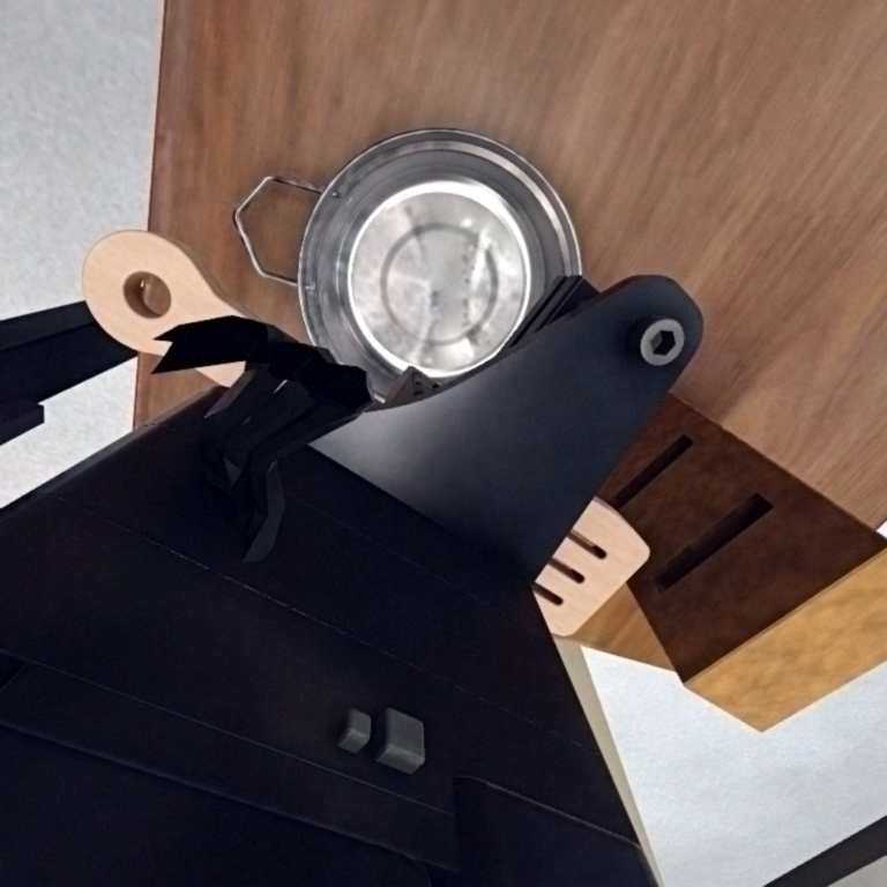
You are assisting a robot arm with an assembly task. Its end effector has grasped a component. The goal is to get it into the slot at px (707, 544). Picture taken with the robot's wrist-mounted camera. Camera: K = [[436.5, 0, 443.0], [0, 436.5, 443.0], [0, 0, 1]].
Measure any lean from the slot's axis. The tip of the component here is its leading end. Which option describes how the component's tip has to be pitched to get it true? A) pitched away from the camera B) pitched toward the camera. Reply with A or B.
A
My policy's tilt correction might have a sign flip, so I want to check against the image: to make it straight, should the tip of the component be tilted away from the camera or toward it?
The tip should be tilted away from the camera.
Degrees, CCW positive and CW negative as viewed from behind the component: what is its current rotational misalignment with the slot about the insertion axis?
7°
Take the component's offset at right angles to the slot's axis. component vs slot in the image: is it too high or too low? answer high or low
low
